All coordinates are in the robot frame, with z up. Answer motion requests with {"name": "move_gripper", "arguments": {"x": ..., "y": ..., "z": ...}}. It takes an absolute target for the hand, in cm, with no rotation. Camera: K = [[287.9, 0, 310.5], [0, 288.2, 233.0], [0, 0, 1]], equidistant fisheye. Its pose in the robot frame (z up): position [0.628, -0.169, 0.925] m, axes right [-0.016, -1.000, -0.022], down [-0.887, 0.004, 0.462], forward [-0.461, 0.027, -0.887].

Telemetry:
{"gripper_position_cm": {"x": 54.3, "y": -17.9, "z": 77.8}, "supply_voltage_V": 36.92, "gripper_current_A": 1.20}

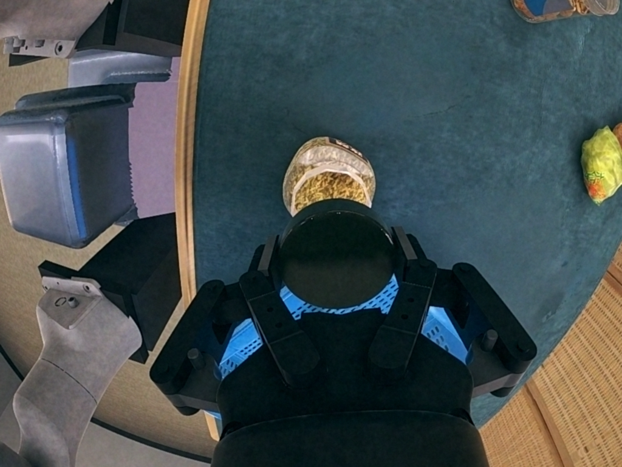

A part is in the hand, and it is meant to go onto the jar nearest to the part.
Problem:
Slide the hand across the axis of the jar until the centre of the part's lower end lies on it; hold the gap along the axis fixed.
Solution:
{"name": "move_gripper", "arguments": {"x": 55.0, "y": -17.8, "z": 77.8}}
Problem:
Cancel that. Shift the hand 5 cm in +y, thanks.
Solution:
{"name": "move_gripper", "arguments": {"x": 54.3, "y": -12.9, "z": 77.8}}
